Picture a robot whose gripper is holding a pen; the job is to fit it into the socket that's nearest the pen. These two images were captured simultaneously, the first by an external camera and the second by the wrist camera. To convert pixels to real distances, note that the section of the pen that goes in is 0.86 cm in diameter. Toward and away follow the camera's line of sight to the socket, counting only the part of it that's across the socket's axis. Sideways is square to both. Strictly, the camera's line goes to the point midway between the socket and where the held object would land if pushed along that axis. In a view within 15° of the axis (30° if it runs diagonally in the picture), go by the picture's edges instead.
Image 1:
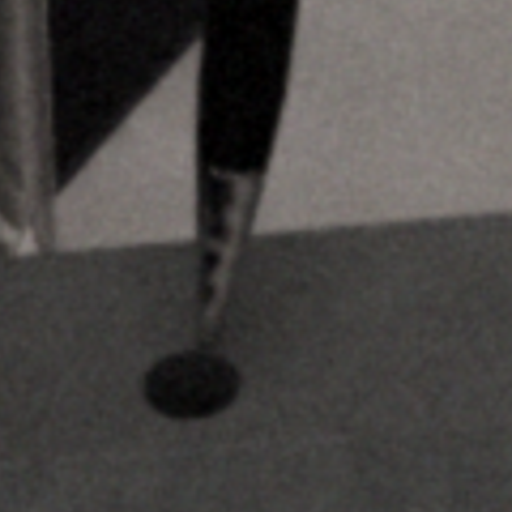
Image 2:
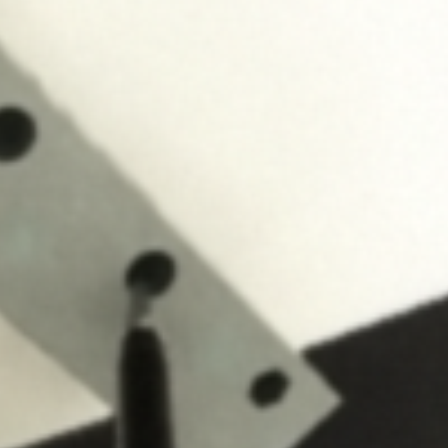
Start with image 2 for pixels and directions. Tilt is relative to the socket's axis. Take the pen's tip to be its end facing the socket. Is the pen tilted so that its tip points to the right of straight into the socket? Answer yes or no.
yes
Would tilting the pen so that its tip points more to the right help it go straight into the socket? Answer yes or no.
no
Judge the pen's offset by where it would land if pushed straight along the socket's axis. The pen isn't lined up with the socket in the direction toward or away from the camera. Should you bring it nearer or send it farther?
Farther
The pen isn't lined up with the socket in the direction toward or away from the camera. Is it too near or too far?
Too near
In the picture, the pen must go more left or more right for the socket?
More right
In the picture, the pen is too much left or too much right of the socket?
Too much left
